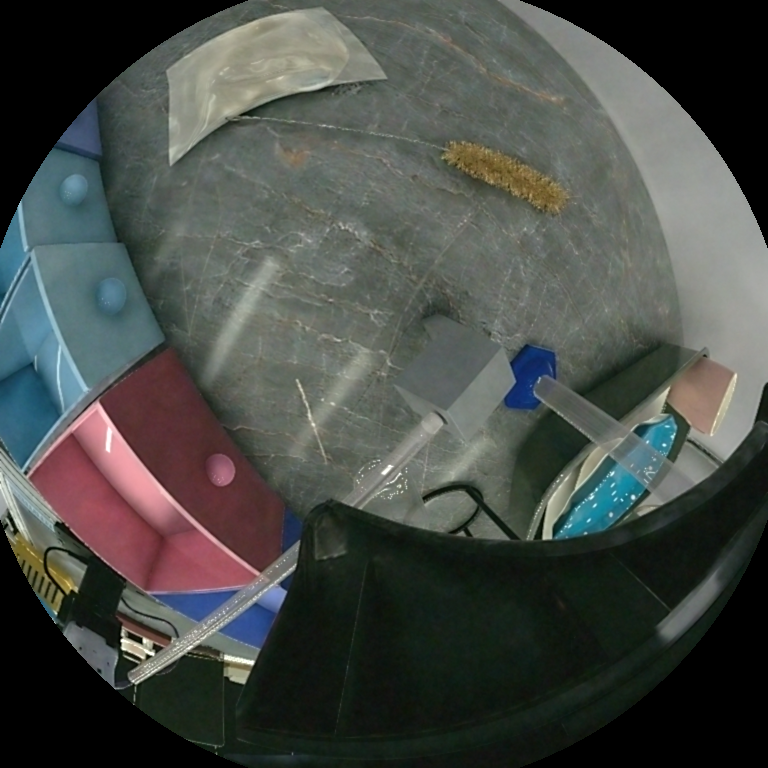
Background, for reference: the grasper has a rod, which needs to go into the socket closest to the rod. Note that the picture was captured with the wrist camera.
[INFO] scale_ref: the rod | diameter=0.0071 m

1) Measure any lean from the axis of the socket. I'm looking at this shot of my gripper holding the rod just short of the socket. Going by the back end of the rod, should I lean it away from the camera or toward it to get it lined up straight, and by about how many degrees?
Away from the camera, 12°
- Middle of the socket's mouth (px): (438, 416)
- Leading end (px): (436, 419)
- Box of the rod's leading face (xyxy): [429, 412, 443, 425]
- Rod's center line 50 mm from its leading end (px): (345, 510)
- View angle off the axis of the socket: 77°
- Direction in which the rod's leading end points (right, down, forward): [0.69, -0.62, 0.37]
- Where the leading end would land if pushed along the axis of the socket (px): (438, 416)
